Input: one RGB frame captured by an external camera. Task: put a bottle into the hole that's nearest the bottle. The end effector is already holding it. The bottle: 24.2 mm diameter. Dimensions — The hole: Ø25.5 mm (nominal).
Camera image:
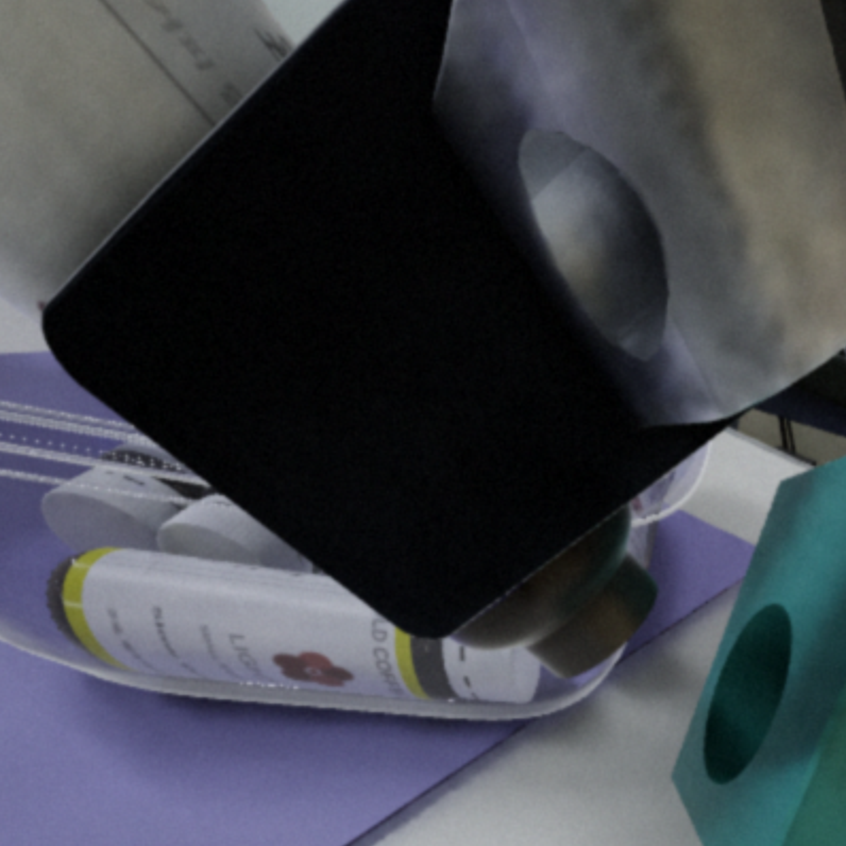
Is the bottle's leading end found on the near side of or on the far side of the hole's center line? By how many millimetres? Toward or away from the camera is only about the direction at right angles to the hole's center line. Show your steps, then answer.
Leading end at [604, 626], hole at [742, 694]
Gap along the axis ≈ 19.1 mm
Pushed straight in, it lands at [748, 682]
Its miss has a component of 1.9 px to the near side
Scale that way ≈ 2.54 px/mm
Offset = 1.9 / 2.54 = 0.7 mm
Answer: 0.7 mm to the near side

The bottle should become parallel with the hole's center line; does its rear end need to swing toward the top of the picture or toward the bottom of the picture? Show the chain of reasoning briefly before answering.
Leading end at [604, 626]
30 mm back along its center line: [309, 329]
If it were straight, that would be at [258, 491]
The difference has a component of 161.2 px toward the top of the picture
At about 12.78 px/mm, that's 161.2 / 12.78 = 12.6 mm
Its rear end leans asin(12.6 / 30) = 25° that way, so its leading end points toward the bottom of the picture
Answer: down

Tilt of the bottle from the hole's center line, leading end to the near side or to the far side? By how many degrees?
16° to the far side
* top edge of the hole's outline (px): [774, 603]
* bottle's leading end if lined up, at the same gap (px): [599, 640]
